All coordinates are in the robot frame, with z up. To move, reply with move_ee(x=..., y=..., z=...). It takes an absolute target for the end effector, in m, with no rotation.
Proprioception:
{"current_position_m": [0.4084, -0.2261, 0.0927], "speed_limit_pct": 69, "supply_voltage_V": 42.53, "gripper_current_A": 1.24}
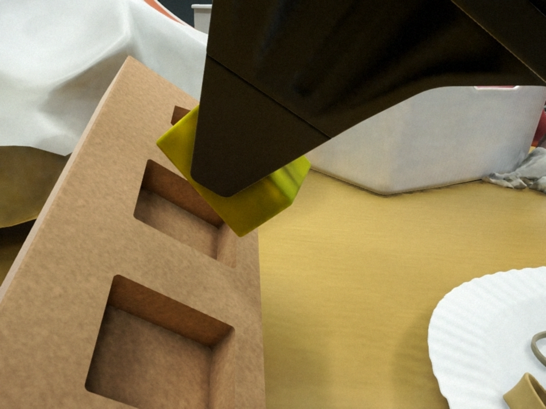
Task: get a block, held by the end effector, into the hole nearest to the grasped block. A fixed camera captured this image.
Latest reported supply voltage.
42.53 V

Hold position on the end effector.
move_ee(x=0.4084, y=-0.2261, z=0.0927)
